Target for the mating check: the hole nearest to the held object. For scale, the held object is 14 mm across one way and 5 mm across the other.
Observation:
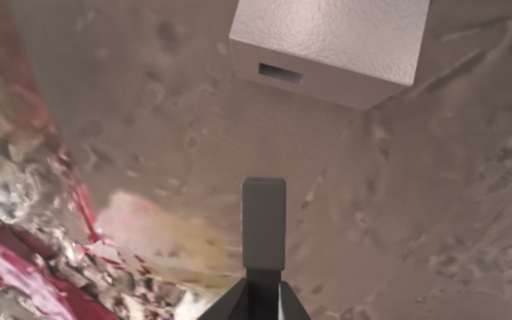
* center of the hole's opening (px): [280, 74]
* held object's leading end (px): [263, 178]
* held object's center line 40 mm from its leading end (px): [263, 291]
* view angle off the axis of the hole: 57.7°
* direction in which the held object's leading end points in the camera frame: [0.00, -0.99, -0.12]
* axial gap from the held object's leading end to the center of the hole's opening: 34.3 mm
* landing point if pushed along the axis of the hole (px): [289, 79]
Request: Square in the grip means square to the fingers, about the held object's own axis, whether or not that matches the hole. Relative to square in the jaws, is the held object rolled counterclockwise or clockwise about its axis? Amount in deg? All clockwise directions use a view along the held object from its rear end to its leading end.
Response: counterclockwise, 0.1°
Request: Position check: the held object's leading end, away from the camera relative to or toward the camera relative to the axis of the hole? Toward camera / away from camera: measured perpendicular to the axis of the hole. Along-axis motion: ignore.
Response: away
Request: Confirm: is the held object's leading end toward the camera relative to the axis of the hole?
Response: no
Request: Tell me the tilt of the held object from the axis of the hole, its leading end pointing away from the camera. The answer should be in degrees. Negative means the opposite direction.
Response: -11.6
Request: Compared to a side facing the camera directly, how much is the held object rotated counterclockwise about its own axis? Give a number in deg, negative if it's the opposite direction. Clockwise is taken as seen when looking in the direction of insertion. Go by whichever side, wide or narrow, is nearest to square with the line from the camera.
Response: 4.0
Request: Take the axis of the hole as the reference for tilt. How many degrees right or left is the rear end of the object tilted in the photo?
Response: 14.3° right.
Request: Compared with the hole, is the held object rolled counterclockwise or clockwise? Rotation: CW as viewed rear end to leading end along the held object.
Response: counterclockwise
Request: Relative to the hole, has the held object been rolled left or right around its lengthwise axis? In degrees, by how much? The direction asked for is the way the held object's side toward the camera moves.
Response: left, 6.6°
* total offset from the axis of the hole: 3.6 mm
